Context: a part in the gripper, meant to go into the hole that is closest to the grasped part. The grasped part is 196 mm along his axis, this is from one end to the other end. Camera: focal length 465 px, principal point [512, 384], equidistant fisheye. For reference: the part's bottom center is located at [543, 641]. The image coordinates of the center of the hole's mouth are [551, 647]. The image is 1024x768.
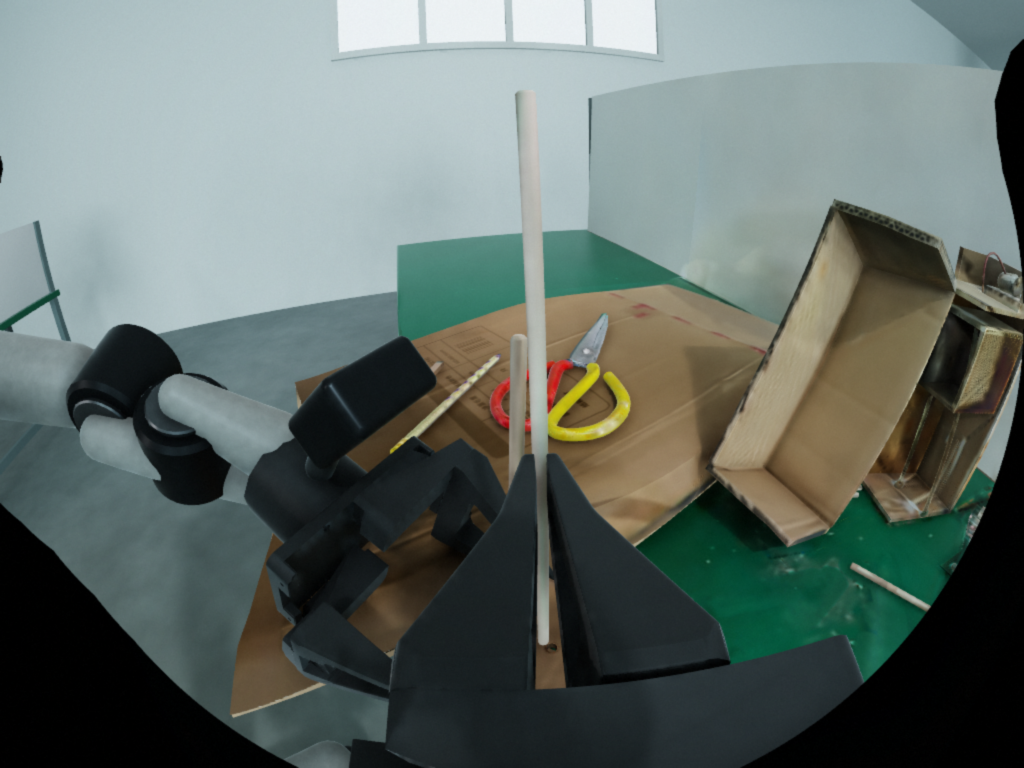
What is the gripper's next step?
Shift the part 3.8 mm right and 1.7 mm to the near side. Then push it straight in.
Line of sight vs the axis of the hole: 29°
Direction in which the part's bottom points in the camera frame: [0.05, 0.88, 0.48]
